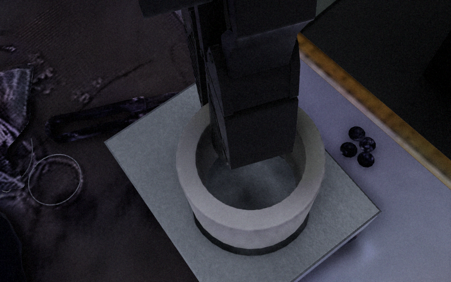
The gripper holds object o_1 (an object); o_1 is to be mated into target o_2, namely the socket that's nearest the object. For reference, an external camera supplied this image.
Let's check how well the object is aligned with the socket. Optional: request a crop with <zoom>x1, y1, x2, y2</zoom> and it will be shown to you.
<zoom>100, 12, 370, 282</zoom>
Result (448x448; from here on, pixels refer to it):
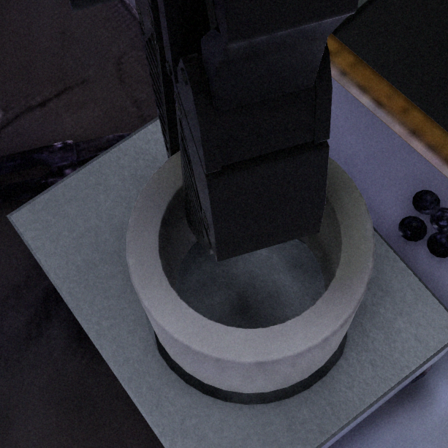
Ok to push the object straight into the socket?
Yes. It's lined up and straight, so push it straight in.
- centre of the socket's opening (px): (250, 297)
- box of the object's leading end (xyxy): [147, 195, 352, 393]
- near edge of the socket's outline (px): (250, 404)
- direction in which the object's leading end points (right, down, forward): [0.05, 0.38, 0.92]
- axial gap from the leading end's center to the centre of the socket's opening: 7 mm
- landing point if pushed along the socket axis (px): (249, 296)
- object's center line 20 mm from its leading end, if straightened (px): (249, 268)
